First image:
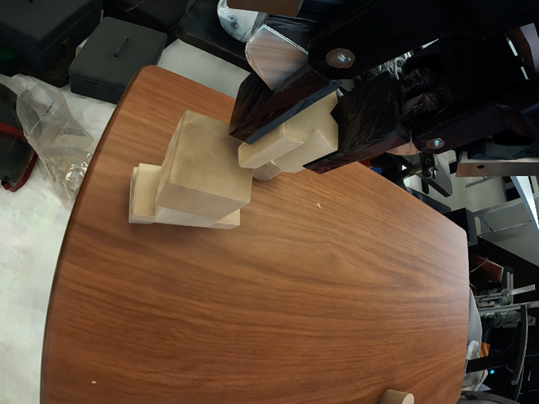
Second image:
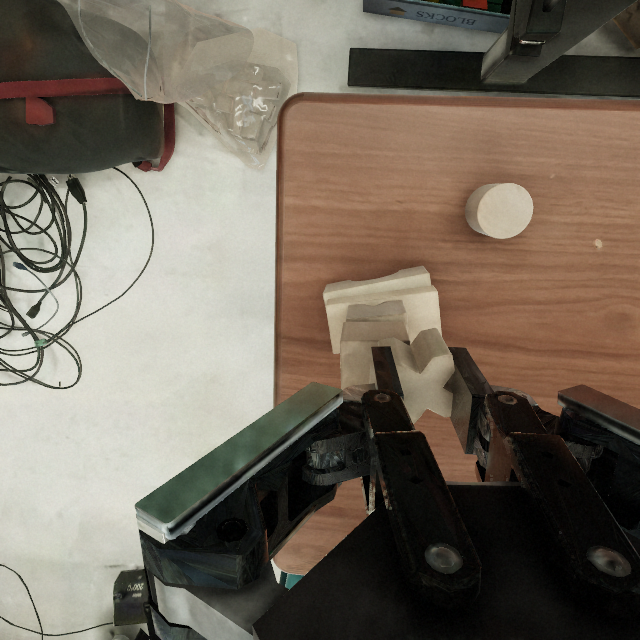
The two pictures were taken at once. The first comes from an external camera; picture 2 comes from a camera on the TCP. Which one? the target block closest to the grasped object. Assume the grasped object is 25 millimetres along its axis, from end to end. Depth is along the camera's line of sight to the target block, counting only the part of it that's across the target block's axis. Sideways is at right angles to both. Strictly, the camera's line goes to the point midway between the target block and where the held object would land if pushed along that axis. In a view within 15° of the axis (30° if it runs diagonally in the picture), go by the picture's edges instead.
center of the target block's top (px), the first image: (217, 154)
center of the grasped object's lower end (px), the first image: (266, 138)
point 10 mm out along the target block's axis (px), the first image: (228, 141)
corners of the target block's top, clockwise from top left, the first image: (185, 107), (258, 133), (251, 203), (166, 182)
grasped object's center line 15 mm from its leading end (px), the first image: (292, 121)
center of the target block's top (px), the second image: (375, 373)
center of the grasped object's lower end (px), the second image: (412, 360)
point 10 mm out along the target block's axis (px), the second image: (375, 382)
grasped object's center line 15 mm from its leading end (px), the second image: (419, 378)
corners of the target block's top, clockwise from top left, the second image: (339, 340), (411, 340), (409, 405), (341, 404)
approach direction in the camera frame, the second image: [0.10, -0.26, 0.96]
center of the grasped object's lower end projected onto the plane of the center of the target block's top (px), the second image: (411, 354)
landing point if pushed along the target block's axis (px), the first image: (257, 146)

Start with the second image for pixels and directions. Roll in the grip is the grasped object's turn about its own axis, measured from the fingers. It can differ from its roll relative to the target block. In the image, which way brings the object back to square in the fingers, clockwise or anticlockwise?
clockwise

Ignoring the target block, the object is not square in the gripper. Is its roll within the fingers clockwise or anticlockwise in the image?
Anticlockwise

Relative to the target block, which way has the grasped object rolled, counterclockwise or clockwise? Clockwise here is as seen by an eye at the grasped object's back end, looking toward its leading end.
counterclockwise

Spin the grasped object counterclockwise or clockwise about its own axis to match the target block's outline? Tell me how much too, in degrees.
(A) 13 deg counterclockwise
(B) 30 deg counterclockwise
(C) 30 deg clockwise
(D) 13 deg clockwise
D

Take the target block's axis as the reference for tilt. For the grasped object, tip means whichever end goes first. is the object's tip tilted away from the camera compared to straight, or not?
no

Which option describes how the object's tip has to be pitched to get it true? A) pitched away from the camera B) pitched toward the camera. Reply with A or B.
A

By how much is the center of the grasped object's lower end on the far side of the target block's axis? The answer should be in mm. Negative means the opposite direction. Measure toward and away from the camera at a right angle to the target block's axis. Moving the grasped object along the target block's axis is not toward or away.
-6

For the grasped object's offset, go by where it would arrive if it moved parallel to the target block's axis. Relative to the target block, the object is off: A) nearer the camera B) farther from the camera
A

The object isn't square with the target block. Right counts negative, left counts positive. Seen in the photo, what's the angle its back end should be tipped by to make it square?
2°

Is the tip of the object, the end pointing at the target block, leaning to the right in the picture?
No
